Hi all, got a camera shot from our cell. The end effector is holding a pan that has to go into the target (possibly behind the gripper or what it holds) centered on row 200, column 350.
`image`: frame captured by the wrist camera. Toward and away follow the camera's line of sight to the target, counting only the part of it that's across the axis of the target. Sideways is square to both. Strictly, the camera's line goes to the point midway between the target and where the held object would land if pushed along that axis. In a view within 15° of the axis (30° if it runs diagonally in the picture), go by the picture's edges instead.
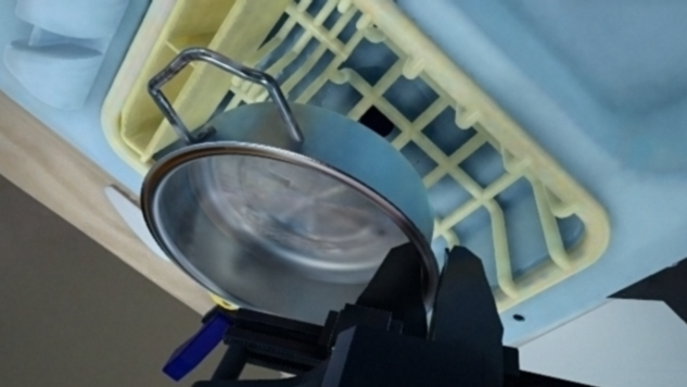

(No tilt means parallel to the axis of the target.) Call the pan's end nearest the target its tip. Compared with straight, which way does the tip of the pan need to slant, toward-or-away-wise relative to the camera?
Away from the camera

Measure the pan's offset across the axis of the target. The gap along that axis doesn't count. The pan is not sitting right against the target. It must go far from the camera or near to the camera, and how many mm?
Far from the camera, by 7 mm.

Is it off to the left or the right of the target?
left
